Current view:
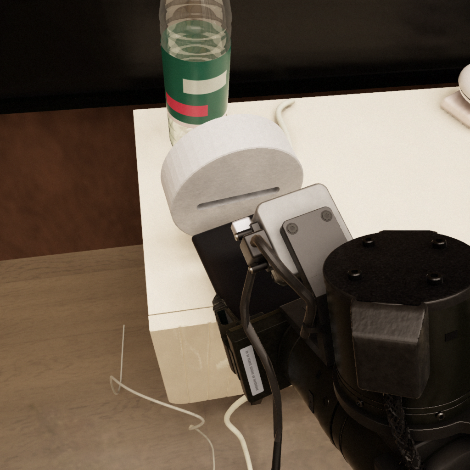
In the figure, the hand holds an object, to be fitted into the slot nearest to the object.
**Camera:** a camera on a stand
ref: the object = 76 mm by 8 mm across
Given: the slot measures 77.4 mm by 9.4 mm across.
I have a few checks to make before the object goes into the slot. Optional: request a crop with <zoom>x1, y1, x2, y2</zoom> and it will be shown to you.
<zoom>90, 130, 290, 330</zoom>
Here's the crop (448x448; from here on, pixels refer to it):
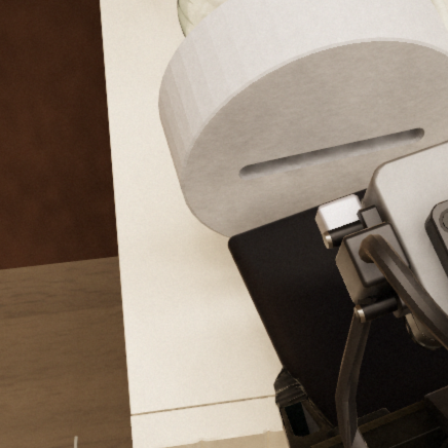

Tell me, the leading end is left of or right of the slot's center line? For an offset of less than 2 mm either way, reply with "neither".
Left

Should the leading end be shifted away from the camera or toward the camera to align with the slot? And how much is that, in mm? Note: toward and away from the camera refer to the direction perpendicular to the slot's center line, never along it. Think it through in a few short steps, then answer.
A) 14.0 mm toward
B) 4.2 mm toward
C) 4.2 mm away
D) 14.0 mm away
Leading end at (313, 208), slot at (333, 153)
Gap along the axis ≈ 11.6 mm
Pushed straight in, it lands at (304, 186)
Its miss has a component of 19.9 px away from the camera
Scale that way ≈ 1.42 px/mm
Offset = 19.9 / 1.42 = 14.0 mm
Answer: A

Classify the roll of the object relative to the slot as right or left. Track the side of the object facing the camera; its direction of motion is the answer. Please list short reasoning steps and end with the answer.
Across its leading end, its midline runs from (227, 239) to (396, 179)
Matched to the slot, that would run from (227, 236) to (395, 182)
So it's rolled about 3° left
Answer: Left

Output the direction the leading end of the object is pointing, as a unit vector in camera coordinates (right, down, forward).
[-0.40, -0.76, 0.51]

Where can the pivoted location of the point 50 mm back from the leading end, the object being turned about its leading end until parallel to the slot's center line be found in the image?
(353, 313)

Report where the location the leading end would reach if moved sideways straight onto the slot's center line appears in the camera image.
(342, 176)
